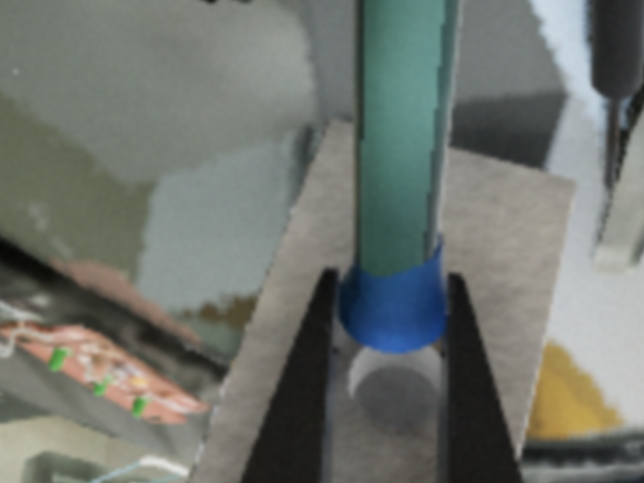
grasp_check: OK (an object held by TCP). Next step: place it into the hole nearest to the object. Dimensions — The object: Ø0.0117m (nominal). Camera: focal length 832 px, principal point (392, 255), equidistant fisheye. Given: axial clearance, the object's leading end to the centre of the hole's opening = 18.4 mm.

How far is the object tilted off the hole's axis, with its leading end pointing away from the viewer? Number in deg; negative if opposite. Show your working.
If it were straight, the object would be seen about 24° from end-on
It's seen about 38° from end-on
Its rear end leans 38 - 24 = 14° away from the viewer, so its leading end points toward the viewer
=> -14

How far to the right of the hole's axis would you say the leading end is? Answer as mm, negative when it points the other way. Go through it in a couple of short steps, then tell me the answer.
Leading end at (393, 312), hole at (398, 381)
Gap along the axis ≈ 18.4 mm
Pushed straight in, it lands at (388, 373)
Its miss has a component of 10.8 px to the left
Scale that way ≈ 8.08 px/mm
Offset = 10.8 / 8.08 = 1.3 mm
=> -1.3

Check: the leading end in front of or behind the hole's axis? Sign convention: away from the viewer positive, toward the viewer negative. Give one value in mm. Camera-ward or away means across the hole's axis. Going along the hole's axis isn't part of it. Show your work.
Leading end at (393, 312), hole at (398, 381)
Gap along the axis ≈ 18.4 mm
Pushed straight in, it lands at (388, 373)
Its miss has a component of 6.7 px away from the viewer
Scale that way ≈ 7.58 px/mm
Offset = 6.7 / 7.58 = 0.9 mm
=> 0.9
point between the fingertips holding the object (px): (396, 268)
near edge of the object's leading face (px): (388, 358)
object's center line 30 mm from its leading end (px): (407, 74)
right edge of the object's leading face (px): (449, 317)
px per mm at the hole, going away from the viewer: 7.6
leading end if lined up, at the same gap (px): (405, 322)
